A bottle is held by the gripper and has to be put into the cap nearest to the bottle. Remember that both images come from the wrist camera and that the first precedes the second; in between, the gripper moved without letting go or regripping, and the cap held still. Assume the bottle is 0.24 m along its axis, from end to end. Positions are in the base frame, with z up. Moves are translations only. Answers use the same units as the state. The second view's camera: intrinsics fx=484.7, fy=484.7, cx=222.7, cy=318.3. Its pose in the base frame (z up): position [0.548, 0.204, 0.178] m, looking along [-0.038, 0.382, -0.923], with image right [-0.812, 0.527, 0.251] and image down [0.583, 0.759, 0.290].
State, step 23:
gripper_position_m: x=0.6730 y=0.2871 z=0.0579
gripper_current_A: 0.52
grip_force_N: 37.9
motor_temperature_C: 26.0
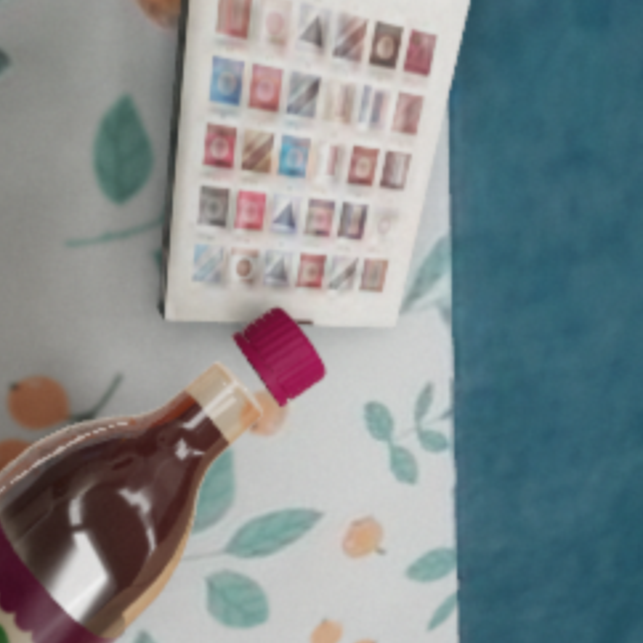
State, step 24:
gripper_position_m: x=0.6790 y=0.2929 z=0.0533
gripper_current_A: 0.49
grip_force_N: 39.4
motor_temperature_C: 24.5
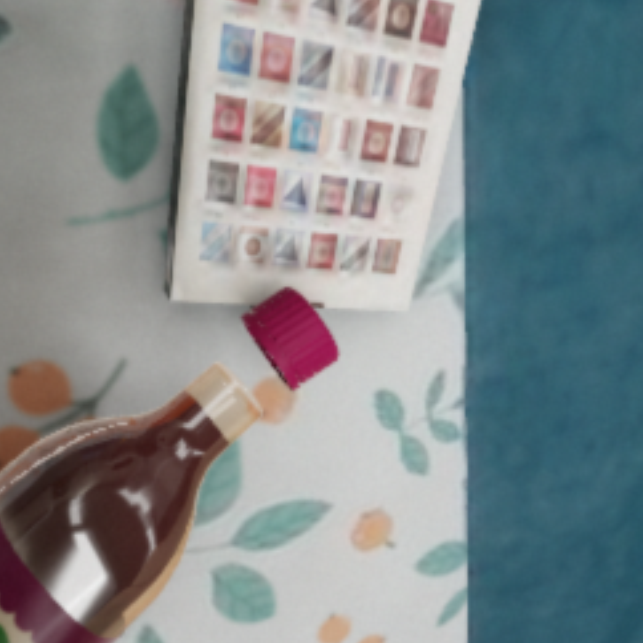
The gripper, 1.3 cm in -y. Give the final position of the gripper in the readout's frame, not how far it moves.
x=0.6790 y=0.2799 z=0.0533
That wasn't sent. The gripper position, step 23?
x=0.6730 y=0.2871 z=0.0579
